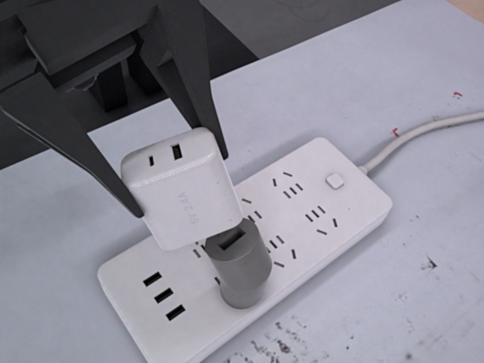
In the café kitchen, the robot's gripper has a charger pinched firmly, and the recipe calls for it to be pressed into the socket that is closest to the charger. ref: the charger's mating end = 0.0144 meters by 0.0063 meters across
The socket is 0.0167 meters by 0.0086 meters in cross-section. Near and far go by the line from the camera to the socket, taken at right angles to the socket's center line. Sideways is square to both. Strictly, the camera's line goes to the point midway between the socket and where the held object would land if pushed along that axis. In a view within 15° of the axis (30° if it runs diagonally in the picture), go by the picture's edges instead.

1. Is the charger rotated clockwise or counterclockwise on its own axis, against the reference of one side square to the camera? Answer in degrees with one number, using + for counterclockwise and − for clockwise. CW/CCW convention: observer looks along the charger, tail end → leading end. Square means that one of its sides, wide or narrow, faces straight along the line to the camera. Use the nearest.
-8
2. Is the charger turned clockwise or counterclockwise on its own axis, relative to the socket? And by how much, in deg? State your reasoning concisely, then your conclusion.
Across its leading end, its midline runs from (196, 243) to (219, 234)
Matched to the socket, that would run from (198, 246) to (217, 231)
So it's rolled about 23° clockwise
Final answer: 23° clockwise
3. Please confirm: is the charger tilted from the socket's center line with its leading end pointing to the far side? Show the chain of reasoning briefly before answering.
If it were straight, the charger would be seen about 47° from end-on
It's seen about 42° from end-on
Its tail end leans 47 - 42 = 5° to the near side, so its leading end points to the far side
Final answer: Yes
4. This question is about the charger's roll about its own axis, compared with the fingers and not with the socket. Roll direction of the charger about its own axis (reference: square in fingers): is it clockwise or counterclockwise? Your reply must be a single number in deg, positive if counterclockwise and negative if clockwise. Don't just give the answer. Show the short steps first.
Across its leading end, its midline runs from (196, 243) to (219, 234)
Square in the fingers, that would run from (198, 246) to (217, 231)
So it's rolled about 22° clockwise
Final answer: -22
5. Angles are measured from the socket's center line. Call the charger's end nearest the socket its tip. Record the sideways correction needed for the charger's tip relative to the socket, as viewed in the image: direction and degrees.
Right, 2°
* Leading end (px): (208, 239)
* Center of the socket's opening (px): (231, 238)
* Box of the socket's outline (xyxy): [216, 226, 246, 251]
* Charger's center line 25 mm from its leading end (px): (194, 210)
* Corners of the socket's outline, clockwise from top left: (216, 243), (238, 226), (246, 233), (224, 251)
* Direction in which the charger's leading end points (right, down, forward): [0.25, 0.69, 0.68]
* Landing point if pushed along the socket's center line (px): (210, 244)
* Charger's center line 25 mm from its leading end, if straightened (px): (191, 209)
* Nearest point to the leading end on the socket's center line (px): (228, 233)
